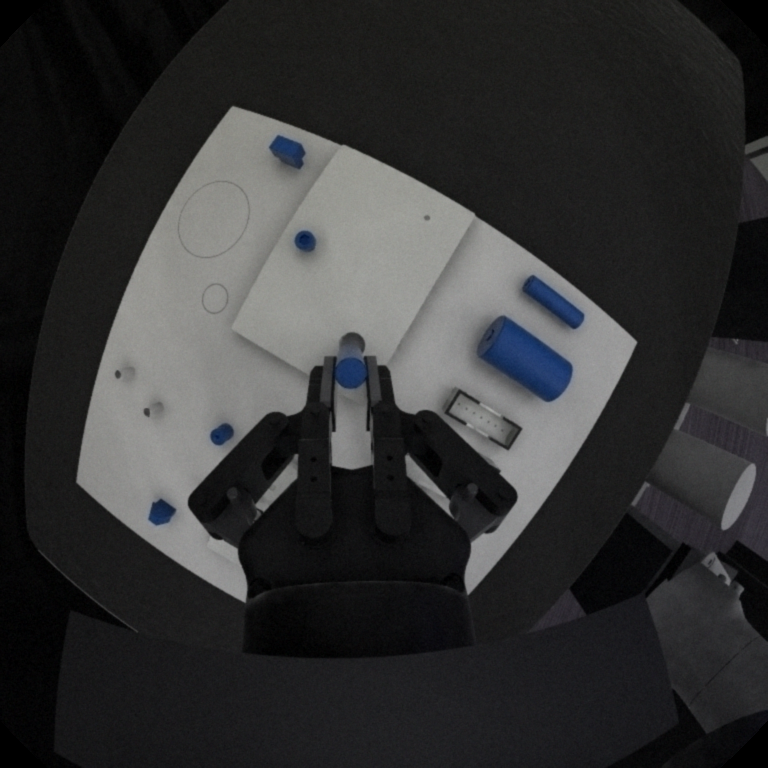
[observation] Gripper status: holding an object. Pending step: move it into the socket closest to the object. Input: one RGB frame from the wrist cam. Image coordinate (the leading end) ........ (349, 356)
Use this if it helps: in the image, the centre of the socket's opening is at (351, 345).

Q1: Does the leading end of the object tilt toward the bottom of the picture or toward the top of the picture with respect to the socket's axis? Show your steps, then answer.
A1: Leading end at (349, 356)
30 mm back along its center line: (350, 366)
If it were straight, that would be at (344, 360)
The difference has a component of 5.4 px toward the bottom of the picture
At about 1.84 px/mm, that's 5.4 / 1.84 = 2.9 mm
Its back end leans asin(2.9 / 30) = 6° that way, so its leading end points toward the top of the picture
Final answer: up

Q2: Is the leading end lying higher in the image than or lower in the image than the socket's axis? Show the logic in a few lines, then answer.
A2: Leading end at (349, 356), socket at (351, 345)
Gap along the axis ≈ 4.4 mm
Pushed straight in, it lands at (350, 355)
Its miss has a component of 10.4 px toward the bottom of the picture
Scale that way ≈ 1.56 px/mm
Offset = 10.4 / 1.56 = 6.7 mm
Final answer: lower

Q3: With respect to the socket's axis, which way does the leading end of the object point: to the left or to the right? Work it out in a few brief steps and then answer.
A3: Leading end at (349, 356)
30 mm back along its center line: (350, 366)
If it were straight, that would be at (344, 360)
The difference has a component of 5.7 px to the right
At about 1.83 px/mm, that's 5.7 / 1.83 = 3.1 mm
Its back end leans asin(3.1 / 30) = 6° that way, so its leading end points to the left
Final answer: left
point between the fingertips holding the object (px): (350, 377)
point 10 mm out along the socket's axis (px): (350, 346)
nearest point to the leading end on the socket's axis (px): (351, 345)
